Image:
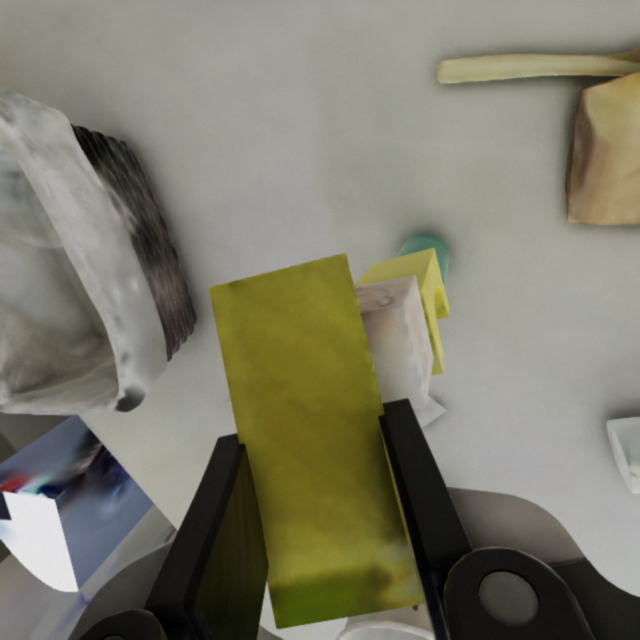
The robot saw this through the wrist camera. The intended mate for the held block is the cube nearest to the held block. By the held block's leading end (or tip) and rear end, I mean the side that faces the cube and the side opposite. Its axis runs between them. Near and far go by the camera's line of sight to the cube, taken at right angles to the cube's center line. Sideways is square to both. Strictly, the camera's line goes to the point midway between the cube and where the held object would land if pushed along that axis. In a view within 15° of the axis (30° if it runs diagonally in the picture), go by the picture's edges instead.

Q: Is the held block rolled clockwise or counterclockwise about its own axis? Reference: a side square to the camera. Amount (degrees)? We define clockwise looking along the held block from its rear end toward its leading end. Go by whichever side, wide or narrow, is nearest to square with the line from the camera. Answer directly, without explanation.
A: counterclockwise, 16°

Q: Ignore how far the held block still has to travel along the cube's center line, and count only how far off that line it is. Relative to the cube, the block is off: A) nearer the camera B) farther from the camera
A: B

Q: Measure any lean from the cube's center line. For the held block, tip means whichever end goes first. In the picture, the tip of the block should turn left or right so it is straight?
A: right

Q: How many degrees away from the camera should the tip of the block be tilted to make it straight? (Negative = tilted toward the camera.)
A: -11°

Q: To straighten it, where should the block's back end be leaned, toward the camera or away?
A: It should be leaned away from the camera.

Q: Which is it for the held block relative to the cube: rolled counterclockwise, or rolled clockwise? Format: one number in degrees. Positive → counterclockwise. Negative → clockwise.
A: -2

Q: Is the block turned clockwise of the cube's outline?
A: Yes.

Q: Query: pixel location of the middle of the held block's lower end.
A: [313, 395]

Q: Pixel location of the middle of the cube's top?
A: [360, 365]

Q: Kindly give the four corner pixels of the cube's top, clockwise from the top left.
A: [294, 323], [403, 304], [428, 408], [325, 415]

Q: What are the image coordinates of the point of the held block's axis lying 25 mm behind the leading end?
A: [310, 470]

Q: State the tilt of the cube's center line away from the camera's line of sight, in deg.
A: 32°

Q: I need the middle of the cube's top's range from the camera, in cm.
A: 10.3 cm

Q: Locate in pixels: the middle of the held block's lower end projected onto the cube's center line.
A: [343, 399]

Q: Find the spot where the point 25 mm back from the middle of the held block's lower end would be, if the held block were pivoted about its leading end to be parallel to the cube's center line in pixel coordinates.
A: [265, 472]

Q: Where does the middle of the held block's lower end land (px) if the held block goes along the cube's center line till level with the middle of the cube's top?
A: [334, 362]
